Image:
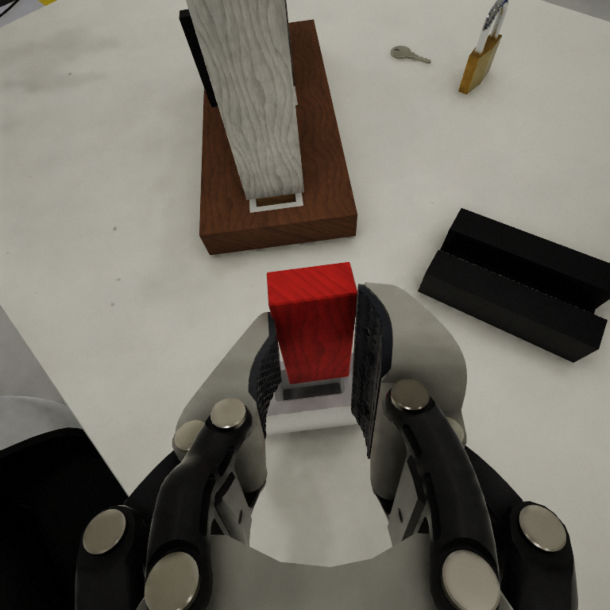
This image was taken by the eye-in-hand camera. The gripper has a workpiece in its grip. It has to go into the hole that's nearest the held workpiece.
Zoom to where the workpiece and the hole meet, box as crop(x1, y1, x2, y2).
crop(210, 250, 400, 440)
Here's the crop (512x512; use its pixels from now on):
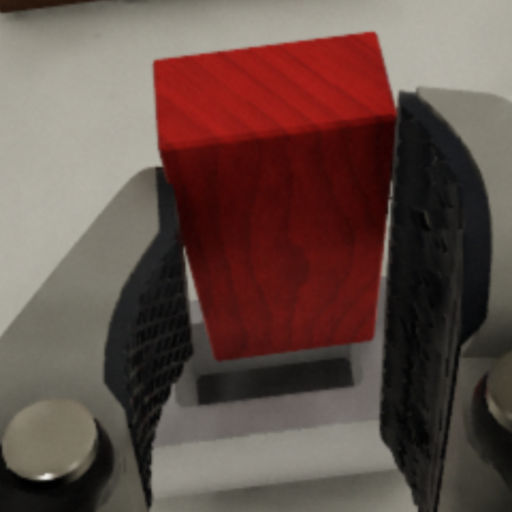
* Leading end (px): [292, 339]
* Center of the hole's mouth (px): [265, 355]
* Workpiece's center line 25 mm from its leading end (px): [286, 267]
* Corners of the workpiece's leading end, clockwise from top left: [211, 336], [369, 315], [375, 342], [214, 364]
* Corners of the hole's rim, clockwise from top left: [170, 326], [351, 303], [364, 384], [176, 408]
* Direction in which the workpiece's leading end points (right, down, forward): [0.07, 0.60, 0.80]
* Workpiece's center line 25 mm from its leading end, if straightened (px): [286, 292]
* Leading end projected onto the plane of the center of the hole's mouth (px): [293, 340]
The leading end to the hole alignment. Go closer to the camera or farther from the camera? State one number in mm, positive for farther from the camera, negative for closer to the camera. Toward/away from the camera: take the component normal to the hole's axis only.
-2
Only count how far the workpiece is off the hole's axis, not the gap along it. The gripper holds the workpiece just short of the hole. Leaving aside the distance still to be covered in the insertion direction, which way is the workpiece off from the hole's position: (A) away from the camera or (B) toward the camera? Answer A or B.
A
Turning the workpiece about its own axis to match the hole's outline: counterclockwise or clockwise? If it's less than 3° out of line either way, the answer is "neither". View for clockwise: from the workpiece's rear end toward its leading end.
neither
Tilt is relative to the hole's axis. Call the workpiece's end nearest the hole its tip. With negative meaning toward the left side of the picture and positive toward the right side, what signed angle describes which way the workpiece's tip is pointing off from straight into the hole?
-2°
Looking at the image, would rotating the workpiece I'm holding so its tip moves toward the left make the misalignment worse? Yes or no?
Yes
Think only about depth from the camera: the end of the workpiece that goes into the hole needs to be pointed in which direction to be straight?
Away from the camera
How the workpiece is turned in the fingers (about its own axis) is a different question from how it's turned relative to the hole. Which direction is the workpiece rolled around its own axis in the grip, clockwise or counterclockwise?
Counterclockwise
